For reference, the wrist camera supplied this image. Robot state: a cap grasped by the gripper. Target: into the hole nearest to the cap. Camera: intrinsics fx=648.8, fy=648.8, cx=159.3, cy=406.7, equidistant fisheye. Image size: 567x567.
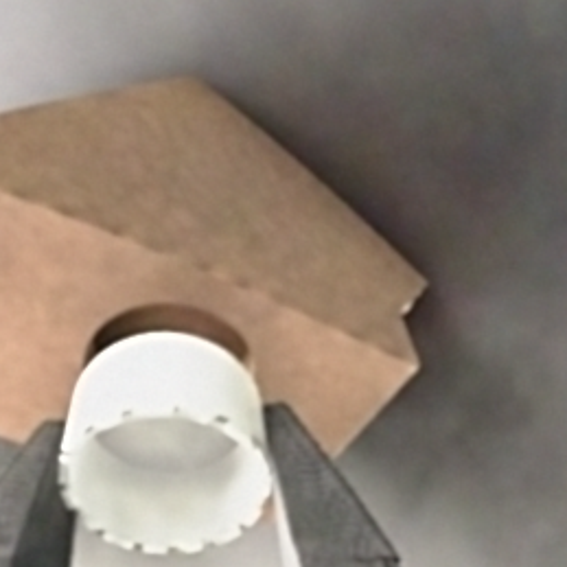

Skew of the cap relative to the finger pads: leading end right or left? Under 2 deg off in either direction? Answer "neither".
neither

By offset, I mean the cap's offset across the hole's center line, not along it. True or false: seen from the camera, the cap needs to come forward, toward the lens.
False

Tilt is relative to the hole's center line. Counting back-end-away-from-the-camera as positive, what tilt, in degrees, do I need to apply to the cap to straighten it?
3.6 degrees

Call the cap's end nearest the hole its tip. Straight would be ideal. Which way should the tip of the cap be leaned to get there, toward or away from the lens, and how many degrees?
Toward the lens, 3.6°
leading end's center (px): x=168, y=406
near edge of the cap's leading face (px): x=173, y=330
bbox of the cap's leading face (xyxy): [78, 331, 258, 468]
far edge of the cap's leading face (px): x=164, y=469
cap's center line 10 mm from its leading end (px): x=166, y=448
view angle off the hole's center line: 41.0 deg
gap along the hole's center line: 13 mm
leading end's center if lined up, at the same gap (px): x=164, y=422
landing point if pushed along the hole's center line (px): x=171, y=356
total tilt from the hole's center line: 3.7 deg
